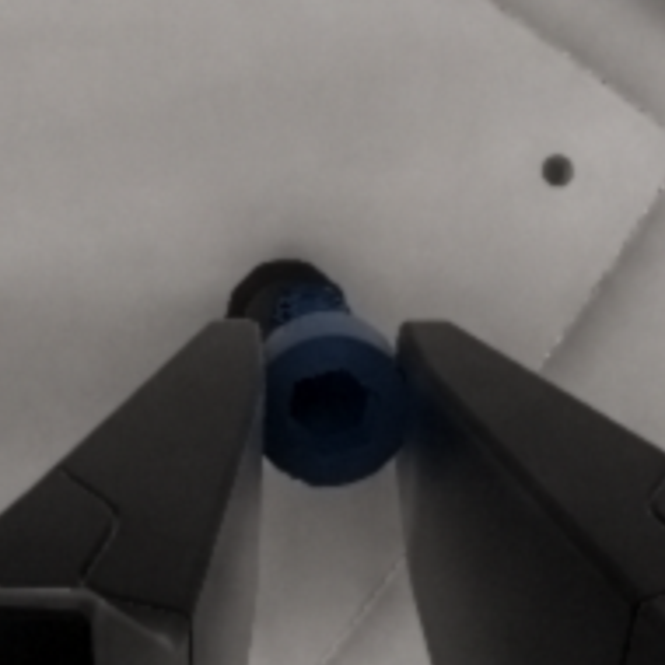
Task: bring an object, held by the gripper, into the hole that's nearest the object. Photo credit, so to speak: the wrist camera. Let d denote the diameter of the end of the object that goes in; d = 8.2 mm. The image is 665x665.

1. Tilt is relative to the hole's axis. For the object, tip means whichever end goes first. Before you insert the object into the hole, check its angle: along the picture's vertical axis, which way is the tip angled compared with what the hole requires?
Up

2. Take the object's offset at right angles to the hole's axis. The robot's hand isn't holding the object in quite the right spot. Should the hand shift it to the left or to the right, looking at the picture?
It should shift it to the left.

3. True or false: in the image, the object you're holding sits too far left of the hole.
False

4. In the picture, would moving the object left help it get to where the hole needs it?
Yes

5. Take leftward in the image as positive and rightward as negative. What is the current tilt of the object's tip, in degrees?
2°

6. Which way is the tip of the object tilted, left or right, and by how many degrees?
Left, 2 degrees

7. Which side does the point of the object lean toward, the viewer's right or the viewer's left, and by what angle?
The viewer's left, 2°
